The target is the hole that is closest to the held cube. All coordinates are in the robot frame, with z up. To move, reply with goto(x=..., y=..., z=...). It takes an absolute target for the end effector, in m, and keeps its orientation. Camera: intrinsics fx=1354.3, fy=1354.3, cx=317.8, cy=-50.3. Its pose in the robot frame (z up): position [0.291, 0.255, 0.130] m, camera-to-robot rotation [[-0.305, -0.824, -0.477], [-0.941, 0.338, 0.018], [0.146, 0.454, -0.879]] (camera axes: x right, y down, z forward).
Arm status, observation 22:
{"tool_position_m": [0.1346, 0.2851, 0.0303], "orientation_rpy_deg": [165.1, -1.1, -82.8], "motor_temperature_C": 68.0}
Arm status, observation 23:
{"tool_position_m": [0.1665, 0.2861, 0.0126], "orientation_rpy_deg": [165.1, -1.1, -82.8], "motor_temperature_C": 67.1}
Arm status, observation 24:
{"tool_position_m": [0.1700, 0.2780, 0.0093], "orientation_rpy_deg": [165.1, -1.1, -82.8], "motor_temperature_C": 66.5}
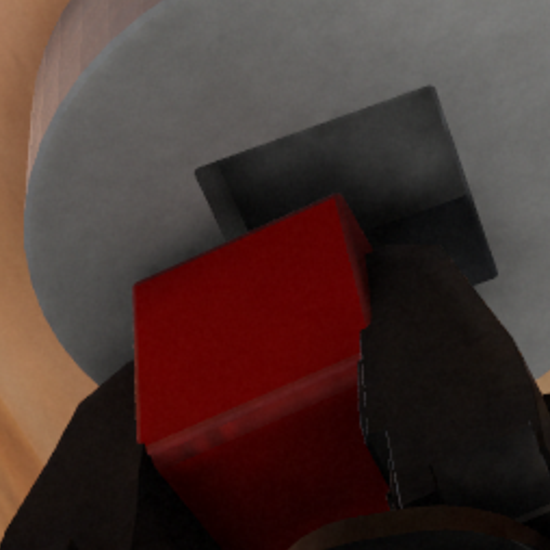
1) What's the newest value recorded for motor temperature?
66.5 C

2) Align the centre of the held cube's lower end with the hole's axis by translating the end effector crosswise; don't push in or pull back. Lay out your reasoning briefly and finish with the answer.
Now at [0.1700, 0.2780, 0.0093]
Move by [0.0086, -0.0122, 0.0000]
x: 0.1700 + 0.0086 = 0.1786
y: 0.2780 - 0.0122 = 0.2658
z: 0.0093 + 0.0000 = 0.0093
Final answer: goto(x=0.1786, y=0.2658, z=0.0093)

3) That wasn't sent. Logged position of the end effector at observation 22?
[0.1346, 0.2851, 0.0303]
